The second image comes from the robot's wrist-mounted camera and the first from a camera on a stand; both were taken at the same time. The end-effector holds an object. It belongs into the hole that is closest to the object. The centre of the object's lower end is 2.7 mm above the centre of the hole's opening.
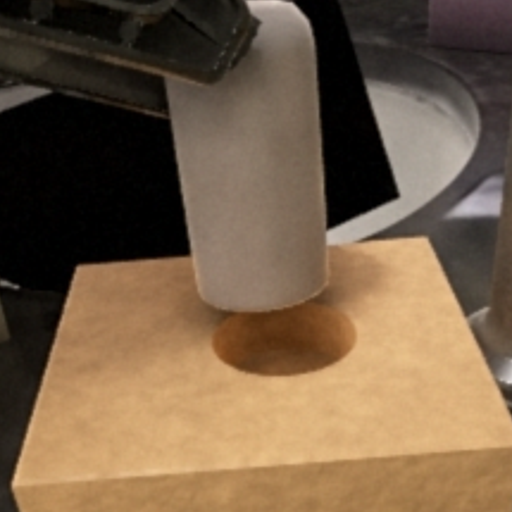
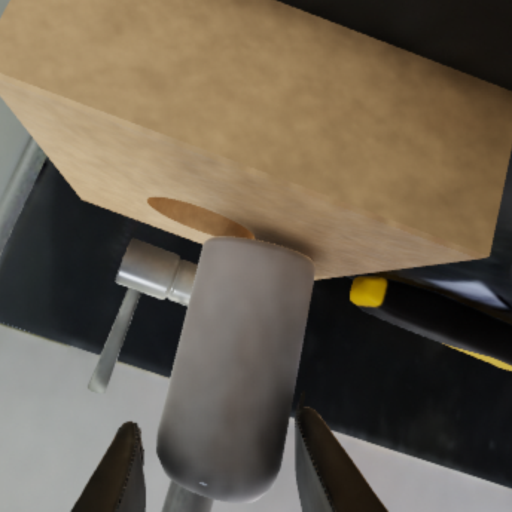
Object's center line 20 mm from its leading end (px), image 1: (253, 196)
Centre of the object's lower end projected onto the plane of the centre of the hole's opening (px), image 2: (262, 241)

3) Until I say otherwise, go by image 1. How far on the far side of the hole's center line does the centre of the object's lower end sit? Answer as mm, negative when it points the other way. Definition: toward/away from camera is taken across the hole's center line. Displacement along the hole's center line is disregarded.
17

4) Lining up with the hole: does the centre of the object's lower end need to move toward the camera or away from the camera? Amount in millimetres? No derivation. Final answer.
17 mm toward
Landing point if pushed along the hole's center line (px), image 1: (264, 299)
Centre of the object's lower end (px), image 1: (264, 287)

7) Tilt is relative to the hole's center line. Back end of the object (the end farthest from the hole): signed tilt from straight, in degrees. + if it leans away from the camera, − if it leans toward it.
6°

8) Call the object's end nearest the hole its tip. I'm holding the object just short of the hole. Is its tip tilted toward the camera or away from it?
Toward the camera.
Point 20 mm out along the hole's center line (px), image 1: (278, 244)
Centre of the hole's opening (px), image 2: (200, 220)

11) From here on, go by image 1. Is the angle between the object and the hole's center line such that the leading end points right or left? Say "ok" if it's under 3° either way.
ok

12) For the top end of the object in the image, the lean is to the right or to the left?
left
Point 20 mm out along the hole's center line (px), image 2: (173, 293)
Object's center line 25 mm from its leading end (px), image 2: (238, 350)

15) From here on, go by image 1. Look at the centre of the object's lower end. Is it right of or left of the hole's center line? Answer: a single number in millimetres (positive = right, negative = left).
-4

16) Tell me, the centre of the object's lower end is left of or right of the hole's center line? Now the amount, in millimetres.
4 mm left
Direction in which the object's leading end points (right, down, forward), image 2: [0.24, -0.94, 0.24]
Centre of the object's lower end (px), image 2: (259, 251)
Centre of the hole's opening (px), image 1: (284, 336)
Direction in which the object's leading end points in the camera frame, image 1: [0.11, 0.83, 0.55]

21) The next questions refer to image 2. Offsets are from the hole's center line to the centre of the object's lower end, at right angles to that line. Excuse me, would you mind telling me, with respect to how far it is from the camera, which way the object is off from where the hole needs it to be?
Too near the camera

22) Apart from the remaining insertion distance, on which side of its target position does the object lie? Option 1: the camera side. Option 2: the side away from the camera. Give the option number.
1

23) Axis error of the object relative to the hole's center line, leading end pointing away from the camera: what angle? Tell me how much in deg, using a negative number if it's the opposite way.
1

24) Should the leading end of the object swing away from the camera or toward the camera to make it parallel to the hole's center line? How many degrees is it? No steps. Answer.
1° toward

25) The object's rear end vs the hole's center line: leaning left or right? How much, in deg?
6° right

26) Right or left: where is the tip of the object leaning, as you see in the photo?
left
